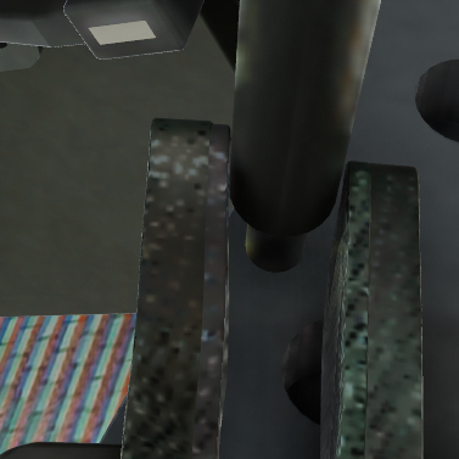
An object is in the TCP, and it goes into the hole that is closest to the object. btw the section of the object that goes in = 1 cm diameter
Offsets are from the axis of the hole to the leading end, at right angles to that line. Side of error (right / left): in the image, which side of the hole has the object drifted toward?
Left

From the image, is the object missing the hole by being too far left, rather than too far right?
Yes

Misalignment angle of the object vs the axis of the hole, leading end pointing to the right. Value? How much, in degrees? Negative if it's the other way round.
-1

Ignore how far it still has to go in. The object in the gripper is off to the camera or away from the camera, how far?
Away from the camera, 5.4 mm.

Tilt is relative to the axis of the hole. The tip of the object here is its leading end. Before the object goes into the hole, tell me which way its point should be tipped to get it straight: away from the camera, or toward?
Toward

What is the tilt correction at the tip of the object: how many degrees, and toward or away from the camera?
9° toward the camera

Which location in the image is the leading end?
(275, 245)

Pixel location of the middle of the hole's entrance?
(347, 372)

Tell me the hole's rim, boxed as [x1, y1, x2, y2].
[281, 315, 413, 432]

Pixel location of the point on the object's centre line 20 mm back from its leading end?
(288, 150)

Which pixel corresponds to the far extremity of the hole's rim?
(355, 316)

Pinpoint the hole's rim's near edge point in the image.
(339, 431)

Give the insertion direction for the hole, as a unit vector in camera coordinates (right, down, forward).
[-0.13, 0.55, 0.82]

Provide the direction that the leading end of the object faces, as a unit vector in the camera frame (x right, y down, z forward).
[-0.14, 0.42, 0.90]

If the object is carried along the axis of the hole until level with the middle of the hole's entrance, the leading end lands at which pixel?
(267, 316)

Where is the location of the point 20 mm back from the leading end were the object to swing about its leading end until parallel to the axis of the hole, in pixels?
(288, 121)
